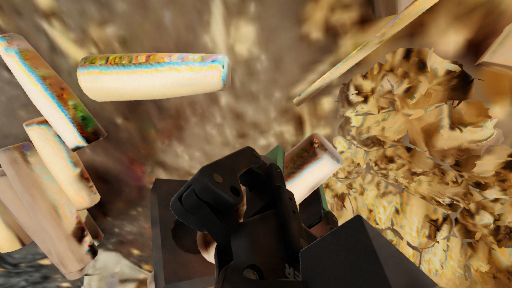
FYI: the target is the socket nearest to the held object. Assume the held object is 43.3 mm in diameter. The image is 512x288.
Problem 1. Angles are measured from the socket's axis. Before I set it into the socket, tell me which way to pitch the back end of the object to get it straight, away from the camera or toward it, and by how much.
Toward the camera by 7°

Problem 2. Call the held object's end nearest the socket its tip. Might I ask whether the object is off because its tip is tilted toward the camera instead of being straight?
Yes

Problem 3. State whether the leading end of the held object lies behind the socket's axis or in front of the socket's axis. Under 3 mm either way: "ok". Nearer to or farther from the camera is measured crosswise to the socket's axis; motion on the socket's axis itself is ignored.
In front

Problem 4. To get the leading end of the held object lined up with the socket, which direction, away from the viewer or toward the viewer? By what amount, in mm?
Away, 6 mm

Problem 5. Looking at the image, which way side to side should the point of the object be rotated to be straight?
Right

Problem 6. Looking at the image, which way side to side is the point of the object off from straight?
Left

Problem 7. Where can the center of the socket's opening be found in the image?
x=194, y=231

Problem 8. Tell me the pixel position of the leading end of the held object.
x=214, y=243

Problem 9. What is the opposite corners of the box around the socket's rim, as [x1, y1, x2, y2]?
[171, 212, 215, 254]

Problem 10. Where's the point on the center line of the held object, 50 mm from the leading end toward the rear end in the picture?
x=245, y=216

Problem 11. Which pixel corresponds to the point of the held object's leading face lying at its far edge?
x=221, y=229

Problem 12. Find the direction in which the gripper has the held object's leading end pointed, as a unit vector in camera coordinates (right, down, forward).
[-0.66, 0.66, 0.35]

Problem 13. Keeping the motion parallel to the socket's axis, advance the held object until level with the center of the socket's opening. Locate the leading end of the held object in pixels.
x=210, y=249

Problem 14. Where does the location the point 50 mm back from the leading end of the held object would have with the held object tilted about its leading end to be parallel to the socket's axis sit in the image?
x=235, y=213

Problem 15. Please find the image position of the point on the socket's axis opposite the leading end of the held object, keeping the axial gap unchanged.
x=198, y=225
